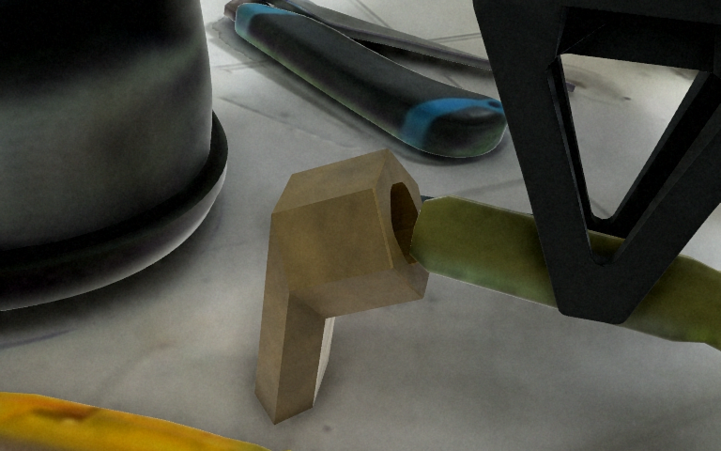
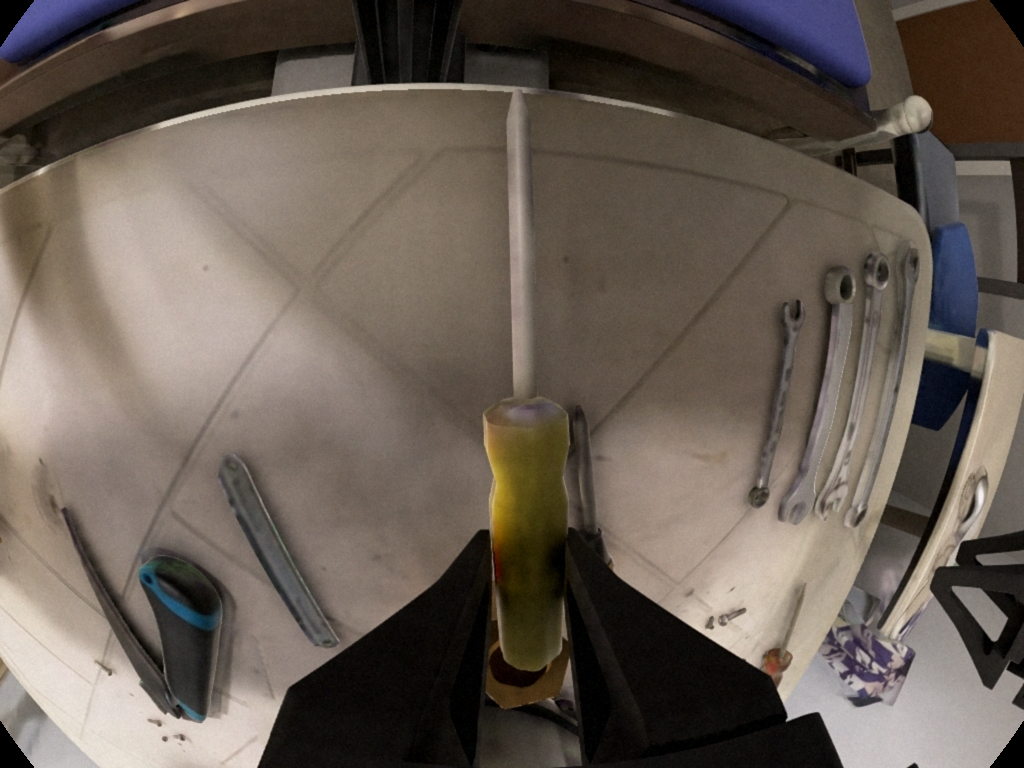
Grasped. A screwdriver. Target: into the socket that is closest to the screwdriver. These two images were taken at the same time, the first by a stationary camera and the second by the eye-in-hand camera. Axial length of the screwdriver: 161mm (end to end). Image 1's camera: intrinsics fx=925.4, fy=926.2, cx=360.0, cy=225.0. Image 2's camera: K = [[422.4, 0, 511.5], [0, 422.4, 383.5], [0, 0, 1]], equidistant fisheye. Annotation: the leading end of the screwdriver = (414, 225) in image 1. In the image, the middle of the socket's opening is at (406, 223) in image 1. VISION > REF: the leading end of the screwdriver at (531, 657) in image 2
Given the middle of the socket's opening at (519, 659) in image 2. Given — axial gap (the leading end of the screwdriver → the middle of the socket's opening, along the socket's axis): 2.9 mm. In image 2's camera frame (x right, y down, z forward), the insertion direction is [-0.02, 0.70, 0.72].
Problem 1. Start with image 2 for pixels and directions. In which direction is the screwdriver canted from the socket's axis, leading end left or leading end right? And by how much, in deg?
3 degrees right

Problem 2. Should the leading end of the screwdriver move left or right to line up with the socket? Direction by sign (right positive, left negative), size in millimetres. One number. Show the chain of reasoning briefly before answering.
Leading end at (531, 657), socket at (519, 659)
Gap along the axis ≈ 2.9 mm
Pushed straight in, it lands at (530, 658)
Its miss has a component of 10.9 px right
Scale that way ≈ 2.98 px/mm
Offset = 10.9 / 2.98 = 3.7 mm
Answer: -3.7

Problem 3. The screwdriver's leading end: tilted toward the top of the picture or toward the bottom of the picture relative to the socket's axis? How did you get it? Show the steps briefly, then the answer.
Leading end at (531, 657)
50 mm back along its center line: (530, 542)
If it were straight, that would be at (545, 631)
The difference has a component of 97.6 px toward the top of the picture
At about 3.8 px/mm, that's 97.6 / 3.8 = 25.7 mm
Its rear end leans asin(25.7 / 50) = 31° that way, so its leading end points toward the bottom of the picture
Answer: down
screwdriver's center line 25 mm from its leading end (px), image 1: (516, 254)
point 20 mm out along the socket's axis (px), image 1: (484, 204)
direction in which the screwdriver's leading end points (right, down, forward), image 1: [-0.95, -0.27, 0.15]
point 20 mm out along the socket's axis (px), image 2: (522, 651)
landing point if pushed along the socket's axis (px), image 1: (402, 228)
